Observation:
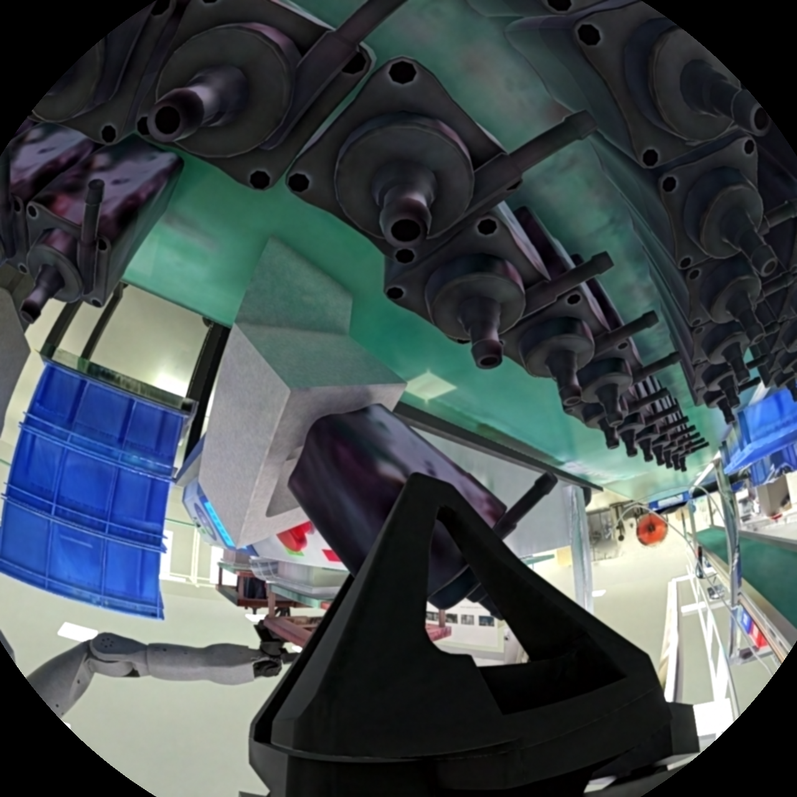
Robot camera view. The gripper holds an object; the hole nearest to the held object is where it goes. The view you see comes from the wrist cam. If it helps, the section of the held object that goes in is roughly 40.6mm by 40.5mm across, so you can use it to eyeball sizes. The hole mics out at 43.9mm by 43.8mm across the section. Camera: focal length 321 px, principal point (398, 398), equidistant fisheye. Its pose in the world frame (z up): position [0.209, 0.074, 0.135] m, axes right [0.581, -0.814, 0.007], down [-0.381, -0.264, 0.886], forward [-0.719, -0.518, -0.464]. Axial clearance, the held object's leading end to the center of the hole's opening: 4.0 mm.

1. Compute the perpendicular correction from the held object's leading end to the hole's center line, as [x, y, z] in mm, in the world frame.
[-20.5, -3.6, 10.9]
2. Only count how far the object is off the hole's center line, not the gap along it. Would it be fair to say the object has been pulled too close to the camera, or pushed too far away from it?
pulled
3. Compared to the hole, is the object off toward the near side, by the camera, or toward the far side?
Toward the near side, 18.5 mm.
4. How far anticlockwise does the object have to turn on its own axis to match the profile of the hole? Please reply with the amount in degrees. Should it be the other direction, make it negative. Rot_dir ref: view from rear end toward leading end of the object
-3.7
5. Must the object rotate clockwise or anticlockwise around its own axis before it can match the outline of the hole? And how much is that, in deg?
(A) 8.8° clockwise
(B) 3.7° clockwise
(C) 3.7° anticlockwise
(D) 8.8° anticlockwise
B
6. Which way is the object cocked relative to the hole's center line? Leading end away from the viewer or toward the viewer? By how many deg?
toward, 2.6°
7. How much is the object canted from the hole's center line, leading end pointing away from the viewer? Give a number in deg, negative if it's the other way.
-2.6
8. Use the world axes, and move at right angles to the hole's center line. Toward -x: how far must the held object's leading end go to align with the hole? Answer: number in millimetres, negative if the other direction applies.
20.5
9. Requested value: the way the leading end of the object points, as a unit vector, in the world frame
[-0.44, 0.53, -0.72]
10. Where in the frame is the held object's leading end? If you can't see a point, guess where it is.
(334, 444)
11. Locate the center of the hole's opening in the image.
(315, 476)
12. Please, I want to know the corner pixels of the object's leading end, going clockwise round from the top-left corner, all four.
(312, 416), (384, 400), (349, 463), (283, 490)
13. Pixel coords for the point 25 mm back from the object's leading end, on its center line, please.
(377, 491)
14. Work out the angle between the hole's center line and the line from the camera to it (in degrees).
64.9°
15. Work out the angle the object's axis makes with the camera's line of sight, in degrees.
65.6°
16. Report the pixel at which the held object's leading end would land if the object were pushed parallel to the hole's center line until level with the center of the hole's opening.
(328, 438)
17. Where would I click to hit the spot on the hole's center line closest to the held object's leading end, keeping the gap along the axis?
(320, 482)
